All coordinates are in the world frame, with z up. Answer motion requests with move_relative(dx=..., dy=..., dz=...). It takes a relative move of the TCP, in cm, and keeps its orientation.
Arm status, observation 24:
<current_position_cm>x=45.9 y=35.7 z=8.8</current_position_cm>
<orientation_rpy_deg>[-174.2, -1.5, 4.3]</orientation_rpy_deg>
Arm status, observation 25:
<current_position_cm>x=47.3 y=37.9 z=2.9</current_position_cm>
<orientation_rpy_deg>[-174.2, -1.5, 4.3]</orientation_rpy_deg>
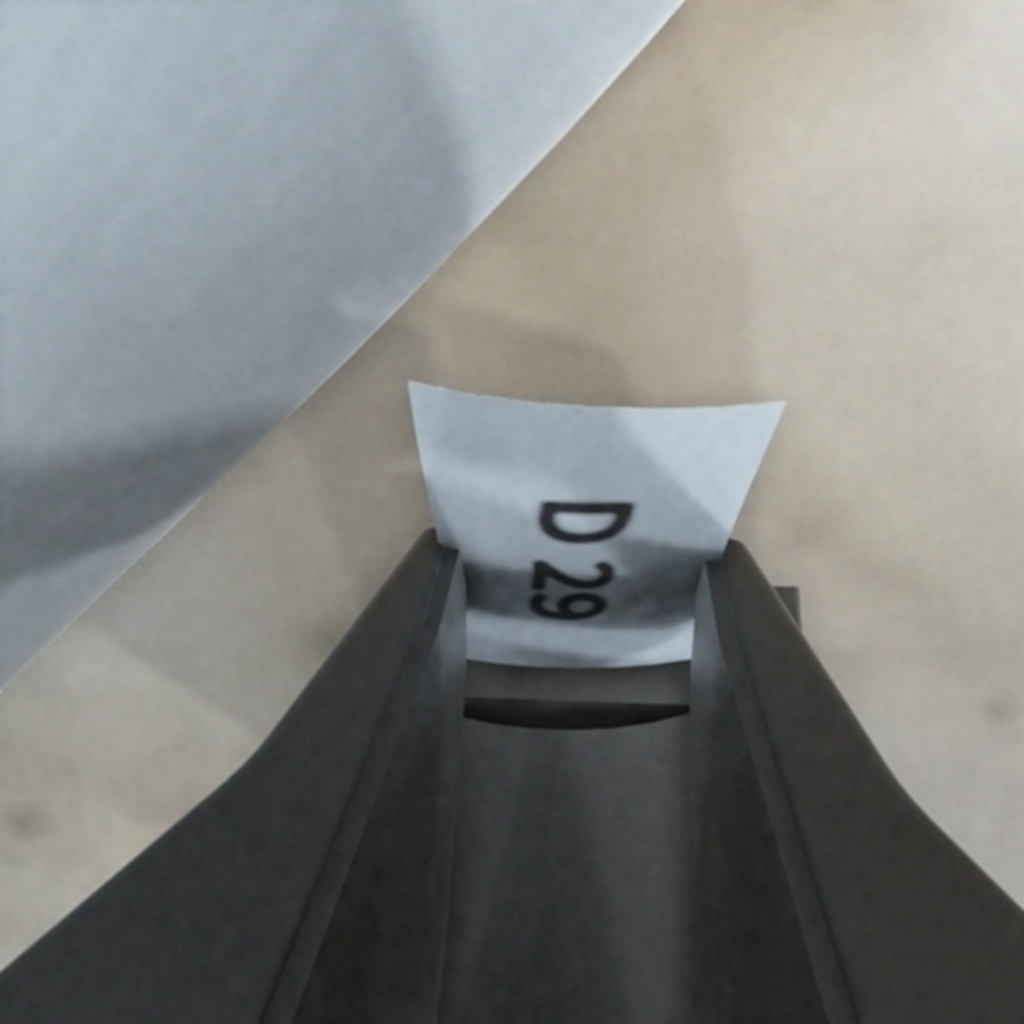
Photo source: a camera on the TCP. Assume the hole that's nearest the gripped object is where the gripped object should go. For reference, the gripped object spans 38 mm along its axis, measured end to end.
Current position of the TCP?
x=47.3 y=37.9 z=2.9
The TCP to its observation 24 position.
move_relative(dx=-1.4, dy=-2.2, dz=5.9)
